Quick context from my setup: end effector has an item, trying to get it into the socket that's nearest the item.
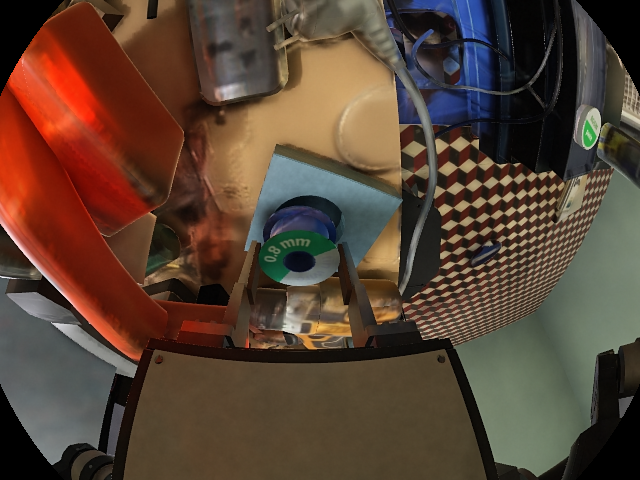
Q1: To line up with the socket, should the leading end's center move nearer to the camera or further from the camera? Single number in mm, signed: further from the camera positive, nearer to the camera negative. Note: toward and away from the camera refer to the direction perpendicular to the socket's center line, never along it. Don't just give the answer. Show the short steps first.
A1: Leading end at (299, 235), socket at (307, 227)
Gap along the axis ≈ 6.1 mm
Pushed straight in, it lands at (299, 230)
Its miss has a component of 2.4 px further from the camera
Scale that way ≈ 1.0 px/mm
Offset = 2.4 / 1.0 = 2.4 mm
=> -2.4
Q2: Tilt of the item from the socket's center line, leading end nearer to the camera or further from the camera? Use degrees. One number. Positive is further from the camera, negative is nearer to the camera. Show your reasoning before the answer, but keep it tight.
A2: If it were straight, the item would be seen about 40° from end-on
It's seen about 42° from end-on
Its back end leans 42 - 40 = 2° further from the camera, so its leading end points nearer to the camera
=> -2
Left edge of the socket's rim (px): (270, 229)
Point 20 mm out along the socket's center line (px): (309, 244)
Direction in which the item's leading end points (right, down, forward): [-0.05, -0.69, 0.72]
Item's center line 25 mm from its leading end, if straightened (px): (300, 258)
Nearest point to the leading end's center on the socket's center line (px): (308, 232)
